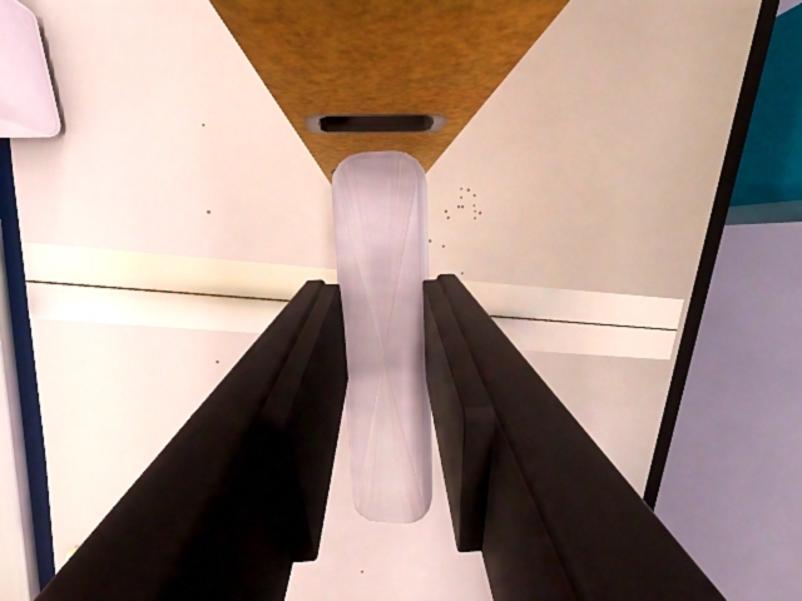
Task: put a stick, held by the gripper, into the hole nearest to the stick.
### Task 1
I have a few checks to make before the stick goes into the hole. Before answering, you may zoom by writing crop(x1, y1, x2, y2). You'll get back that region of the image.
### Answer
crop(180, 80, 600, 500)
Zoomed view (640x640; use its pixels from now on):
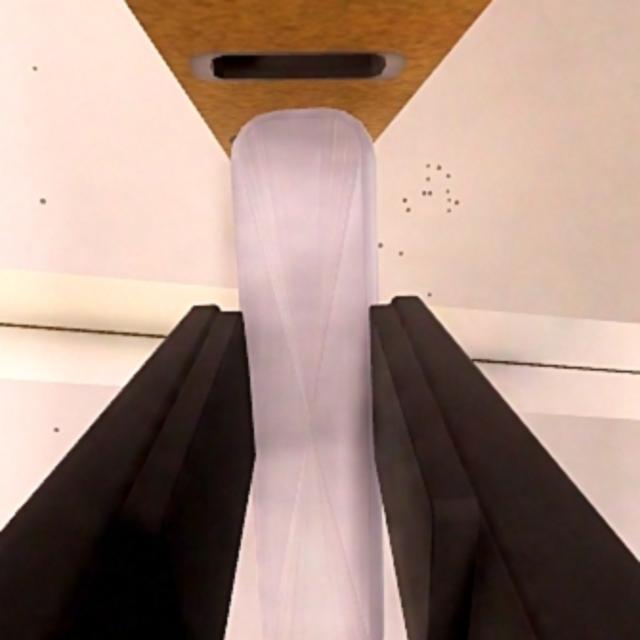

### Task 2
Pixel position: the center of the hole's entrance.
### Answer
(299, 67)

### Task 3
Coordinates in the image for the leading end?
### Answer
(300, 110)

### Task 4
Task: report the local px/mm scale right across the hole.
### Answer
7.9

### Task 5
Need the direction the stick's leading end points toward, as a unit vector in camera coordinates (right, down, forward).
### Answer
[-0.03, -0.98, -0.17]

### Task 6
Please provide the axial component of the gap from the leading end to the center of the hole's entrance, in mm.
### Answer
3.8 mm

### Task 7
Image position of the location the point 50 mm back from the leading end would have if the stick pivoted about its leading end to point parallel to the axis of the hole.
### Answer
(317, 452)

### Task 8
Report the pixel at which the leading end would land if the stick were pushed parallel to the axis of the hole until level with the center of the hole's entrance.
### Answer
(299, 80)

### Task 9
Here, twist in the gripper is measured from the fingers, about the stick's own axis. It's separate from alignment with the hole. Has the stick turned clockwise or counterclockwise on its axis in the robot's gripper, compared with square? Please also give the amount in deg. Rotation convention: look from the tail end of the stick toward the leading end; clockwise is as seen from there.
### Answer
counterclockwise, 7.0°

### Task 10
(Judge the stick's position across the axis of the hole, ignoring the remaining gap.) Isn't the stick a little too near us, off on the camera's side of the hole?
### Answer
No

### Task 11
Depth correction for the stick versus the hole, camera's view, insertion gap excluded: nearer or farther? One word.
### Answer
nearer

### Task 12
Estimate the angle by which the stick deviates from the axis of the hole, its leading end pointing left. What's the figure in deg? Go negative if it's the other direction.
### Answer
-0.4

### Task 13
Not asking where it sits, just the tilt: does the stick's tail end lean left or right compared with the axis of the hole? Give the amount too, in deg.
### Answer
left, 0.4°

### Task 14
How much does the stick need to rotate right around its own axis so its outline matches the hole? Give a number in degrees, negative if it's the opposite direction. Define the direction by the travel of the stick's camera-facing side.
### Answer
10.6

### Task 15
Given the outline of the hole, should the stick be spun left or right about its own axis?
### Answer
right

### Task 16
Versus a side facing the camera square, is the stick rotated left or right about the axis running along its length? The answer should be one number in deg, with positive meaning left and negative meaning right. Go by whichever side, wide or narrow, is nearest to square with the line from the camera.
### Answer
8.4

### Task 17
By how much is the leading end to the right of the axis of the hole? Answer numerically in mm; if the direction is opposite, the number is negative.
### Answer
-0.1

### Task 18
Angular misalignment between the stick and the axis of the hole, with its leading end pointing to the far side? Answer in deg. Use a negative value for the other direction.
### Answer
0.4

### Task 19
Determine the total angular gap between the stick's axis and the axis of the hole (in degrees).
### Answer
0.6°
